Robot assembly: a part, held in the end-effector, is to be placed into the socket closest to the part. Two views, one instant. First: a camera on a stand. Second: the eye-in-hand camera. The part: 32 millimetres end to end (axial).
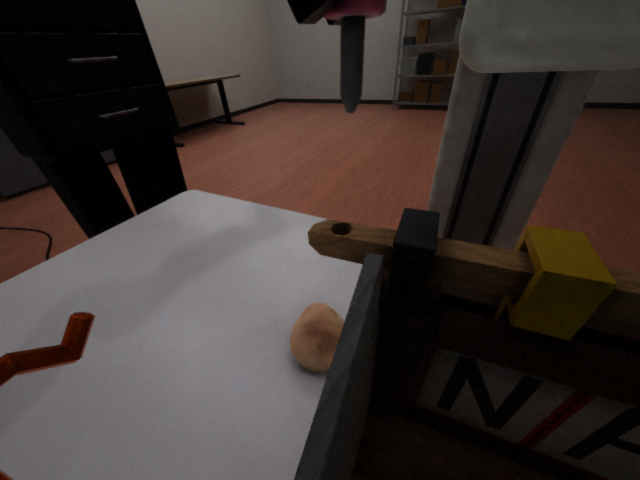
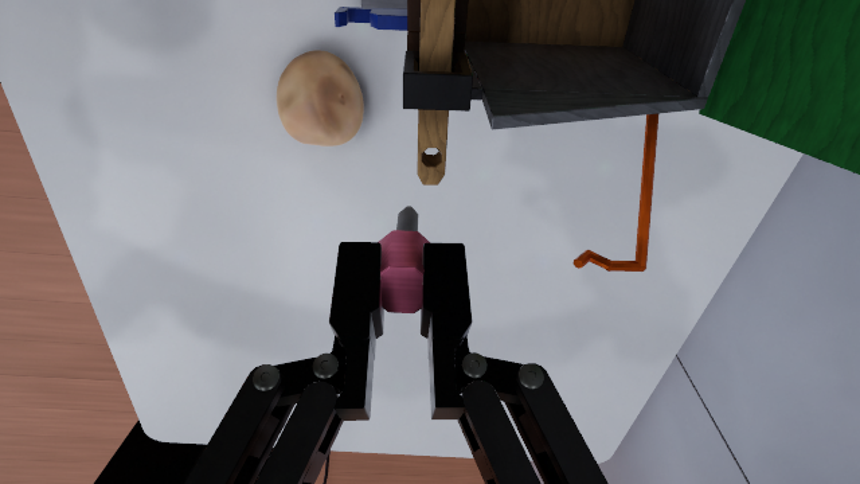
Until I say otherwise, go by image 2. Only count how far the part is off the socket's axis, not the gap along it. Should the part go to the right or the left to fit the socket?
It should go to the right.
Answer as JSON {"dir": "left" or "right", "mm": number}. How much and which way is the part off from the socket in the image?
{"dir": "left", "mm": 6.4}
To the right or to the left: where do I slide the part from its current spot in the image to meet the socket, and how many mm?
To the right, 6.4 mm
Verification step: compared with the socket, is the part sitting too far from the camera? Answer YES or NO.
NO
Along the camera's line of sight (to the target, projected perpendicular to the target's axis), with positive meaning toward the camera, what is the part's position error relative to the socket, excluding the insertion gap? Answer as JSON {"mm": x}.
{"mm": 0.7}
